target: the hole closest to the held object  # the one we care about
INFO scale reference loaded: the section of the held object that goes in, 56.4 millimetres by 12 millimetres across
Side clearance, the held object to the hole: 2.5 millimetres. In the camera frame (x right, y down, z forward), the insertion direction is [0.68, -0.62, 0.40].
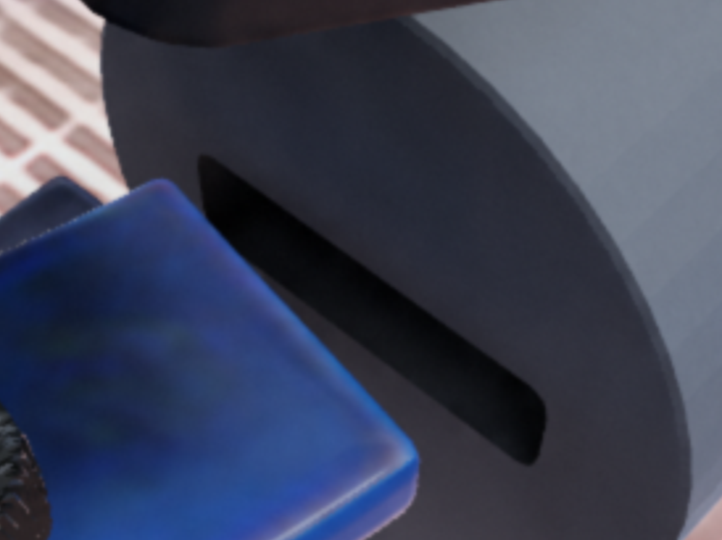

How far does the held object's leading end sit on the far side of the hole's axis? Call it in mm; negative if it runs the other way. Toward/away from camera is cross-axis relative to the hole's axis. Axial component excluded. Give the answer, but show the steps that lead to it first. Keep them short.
Leading end at [290, 326], hole at [361, 306]
Gap along the axis ≈ 12.8 mm
Pushed straight in, it lands at [360, 268]
Its miss has a component of 24.1 px nearer to the camera
Scale that way ≈ 3.61 px/mm
Offset = 24.1 / 3.61 = 6.7 mm
Answer: -6.7
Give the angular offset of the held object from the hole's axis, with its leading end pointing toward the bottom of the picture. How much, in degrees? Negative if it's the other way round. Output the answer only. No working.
10
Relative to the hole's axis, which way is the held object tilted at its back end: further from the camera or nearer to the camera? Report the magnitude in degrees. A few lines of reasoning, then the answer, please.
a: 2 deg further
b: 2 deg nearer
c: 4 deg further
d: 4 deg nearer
If it were straight, the held object would be seen about 65° from end-on
It's seen about 69° from end-on
Its back end leans 69 - 65 = 4° further from the camera, so its leading end points nearer to the camera
Answer: c
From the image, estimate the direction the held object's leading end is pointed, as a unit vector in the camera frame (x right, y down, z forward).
[0.80, -0.49, 0.35]
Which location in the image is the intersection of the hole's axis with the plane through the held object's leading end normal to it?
[293, 363]
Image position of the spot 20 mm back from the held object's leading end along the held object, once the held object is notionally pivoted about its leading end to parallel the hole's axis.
[172, 425]
